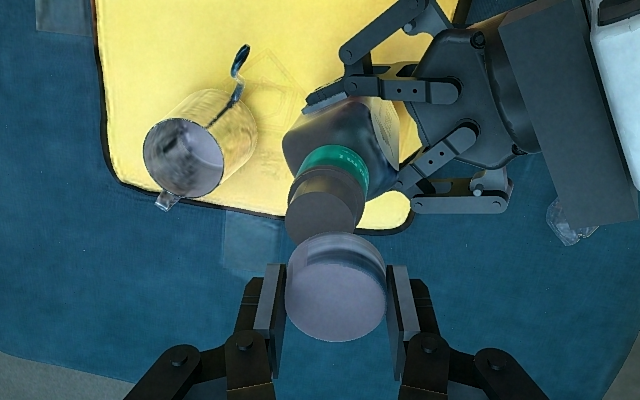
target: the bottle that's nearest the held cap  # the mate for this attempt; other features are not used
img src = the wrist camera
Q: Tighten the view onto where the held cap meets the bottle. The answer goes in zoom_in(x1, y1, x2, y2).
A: zoom_in(220, 100, 460, 340)
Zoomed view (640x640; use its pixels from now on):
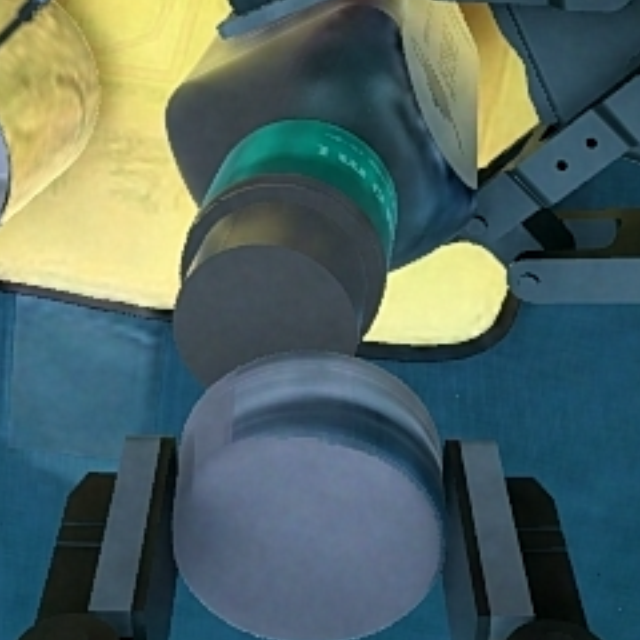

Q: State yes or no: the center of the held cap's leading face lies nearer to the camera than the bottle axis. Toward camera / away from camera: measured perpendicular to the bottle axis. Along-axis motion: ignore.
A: no

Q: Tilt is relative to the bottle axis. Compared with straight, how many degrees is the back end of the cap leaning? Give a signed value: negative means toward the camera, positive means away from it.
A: +2°

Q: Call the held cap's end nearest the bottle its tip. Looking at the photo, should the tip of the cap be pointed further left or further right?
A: It should be pointed further right.

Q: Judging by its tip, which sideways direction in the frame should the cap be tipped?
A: Right

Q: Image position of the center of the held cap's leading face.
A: [309, 458]

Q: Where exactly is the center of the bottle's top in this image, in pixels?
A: [264, 330]

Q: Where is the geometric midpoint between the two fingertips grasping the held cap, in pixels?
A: [309, 512]

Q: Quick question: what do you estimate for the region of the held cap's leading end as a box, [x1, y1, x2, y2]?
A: [180, 348, 440, 558]

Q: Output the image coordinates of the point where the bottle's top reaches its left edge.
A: [173, 304]

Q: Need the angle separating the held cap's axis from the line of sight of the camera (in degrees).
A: 37

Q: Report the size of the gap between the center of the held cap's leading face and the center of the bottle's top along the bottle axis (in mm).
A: 26.6

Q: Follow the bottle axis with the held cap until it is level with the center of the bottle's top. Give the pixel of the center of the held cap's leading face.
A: [329, 372]
